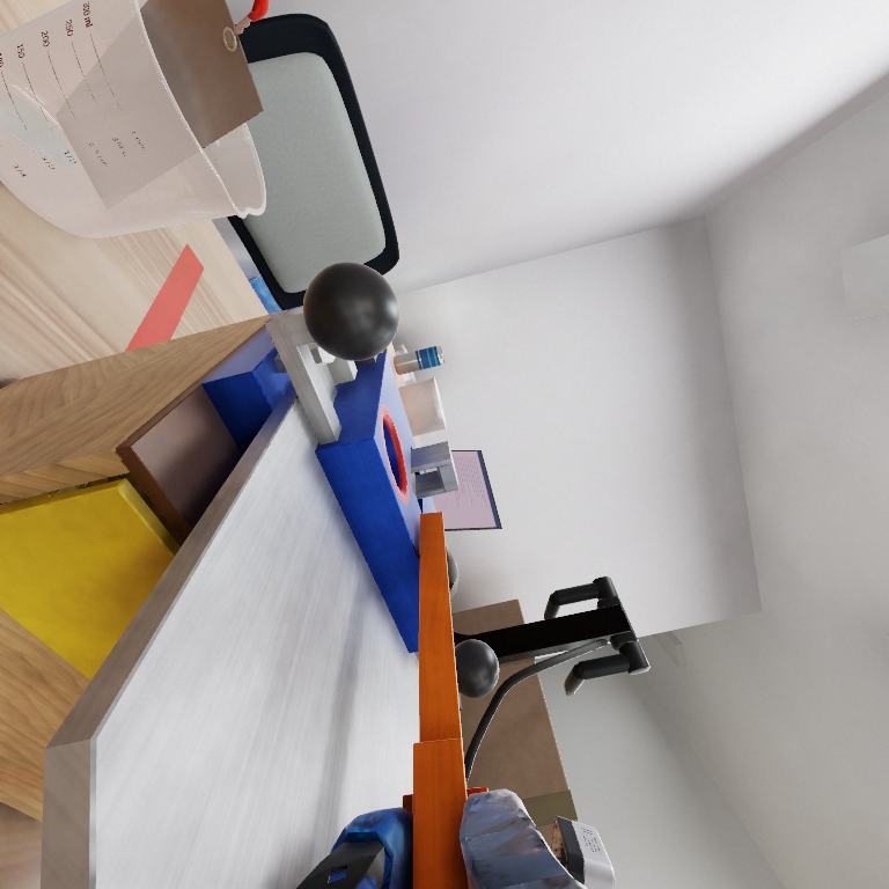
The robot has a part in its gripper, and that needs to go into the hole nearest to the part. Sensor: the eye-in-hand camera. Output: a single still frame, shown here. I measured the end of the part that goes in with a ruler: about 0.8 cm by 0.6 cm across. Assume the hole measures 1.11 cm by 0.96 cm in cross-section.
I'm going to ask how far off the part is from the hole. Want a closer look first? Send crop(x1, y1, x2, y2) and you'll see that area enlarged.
crop(360, 460, 500, 600)
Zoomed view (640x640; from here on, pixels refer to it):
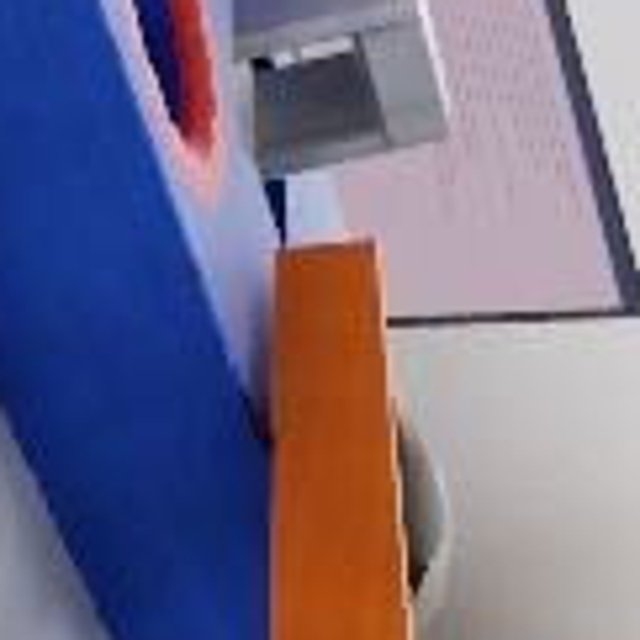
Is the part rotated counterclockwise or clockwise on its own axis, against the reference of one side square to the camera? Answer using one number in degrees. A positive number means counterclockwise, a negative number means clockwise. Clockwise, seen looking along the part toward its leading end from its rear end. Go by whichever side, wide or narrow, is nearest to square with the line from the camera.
3
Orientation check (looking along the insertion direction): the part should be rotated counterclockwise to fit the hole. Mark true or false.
True
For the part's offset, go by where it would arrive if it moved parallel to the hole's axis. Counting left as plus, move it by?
1.2 mm
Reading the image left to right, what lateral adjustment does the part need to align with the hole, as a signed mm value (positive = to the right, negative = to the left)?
-1.2 mm
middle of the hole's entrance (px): [302, 98]
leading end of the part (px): [328, 265]
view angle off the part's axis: 40 degrees
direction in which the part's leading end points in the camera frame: [-0.06, -0.50, 0.86]
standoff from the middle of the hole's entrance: 22.7 mm
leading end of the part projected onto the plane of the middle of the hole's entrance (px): [315, 95]
